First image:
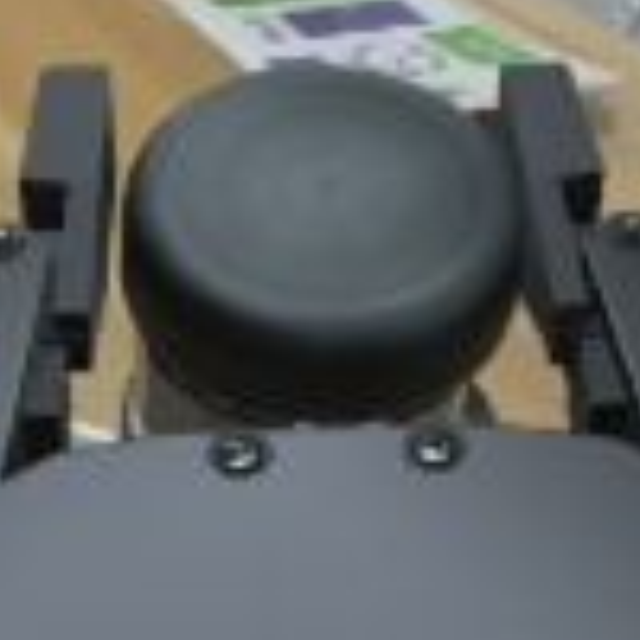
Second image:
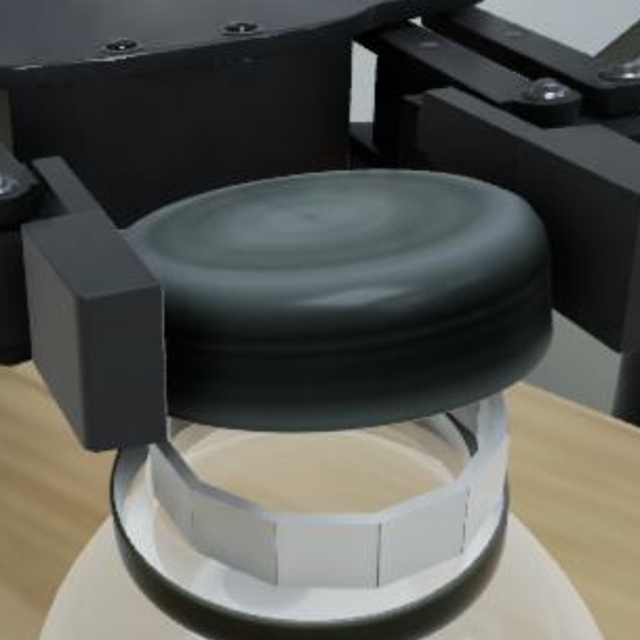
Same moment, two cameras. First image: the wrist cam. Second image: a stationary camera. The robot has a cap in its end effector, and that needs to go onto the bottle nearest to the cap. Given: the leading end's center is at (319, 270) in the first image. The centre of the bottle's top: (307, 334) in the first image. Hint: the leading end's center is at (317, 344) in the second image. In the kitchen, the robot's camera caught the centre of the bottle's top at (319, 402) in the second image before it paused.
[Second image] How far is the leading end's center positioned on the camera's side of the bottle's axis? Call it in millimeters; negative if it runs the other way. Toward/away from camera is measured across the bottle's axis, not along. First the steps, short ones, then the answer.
The second image: leading end at (317, 344), bottle at (319, 402)
The first image: leading end at (319, 270), bottle at (307, 334)
Let g be the gap along the axis, d the offset away from the second image's camera, and s the offset to the right in the second image
s ≈ -0.1 mm
In the second image it looks 5.7 mm out along the axis: 0.76 g + 0.65 d = 5.7
In the first image it looks 6.9 mm out along the axis: 0.83 g - 0.54 d + 0.15 s = 6.9
Solving: g = 8.0 mm, d = -0.6 mm
So: 0.6
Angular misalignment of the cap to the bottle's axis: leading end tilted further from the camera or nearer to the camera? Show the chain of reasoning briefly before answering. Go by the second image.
If it were straight, the cap would be seen about 52° from end-on
It's seen about 68° from end-on
Its tail end leans 68 - 52 = 16° further from the camera, so its leading end points nearer to the camera
So: Nearer
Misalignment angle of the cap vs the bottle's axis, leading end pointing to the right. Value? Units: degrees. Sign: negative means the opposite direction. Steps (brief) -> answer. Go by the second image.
Leading end at (317, 344)
10 mm back along its center line: (310, 247)
If it were straight, that would be at (317, 260)
The difference has a component of 6.8 px to the left
At about 11.06 px/mm, that's 6.8 / 11.06 = 0.6 mm
Its tail end leans asin(0.6 / 10) = 3° that way, so its leading end points to the right
So: 3
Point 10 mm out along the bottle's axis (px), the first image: (318, 256)
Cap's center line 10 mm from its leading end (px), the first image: (326, 205)
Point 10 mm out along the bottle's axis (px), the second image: (319, 324)
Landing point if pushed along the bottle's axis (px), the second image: (318, 406)
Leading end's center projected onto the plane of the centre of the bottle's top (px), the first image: (310, 332)
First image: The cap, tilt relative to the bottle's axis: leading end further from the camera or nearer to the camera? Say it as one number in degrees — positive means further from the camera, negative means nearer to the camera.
17
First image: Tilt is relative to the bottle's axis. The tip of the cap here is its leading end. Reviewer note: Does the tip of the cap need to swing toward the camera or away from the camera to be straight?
The tip needs to swing 17° toward the camera.
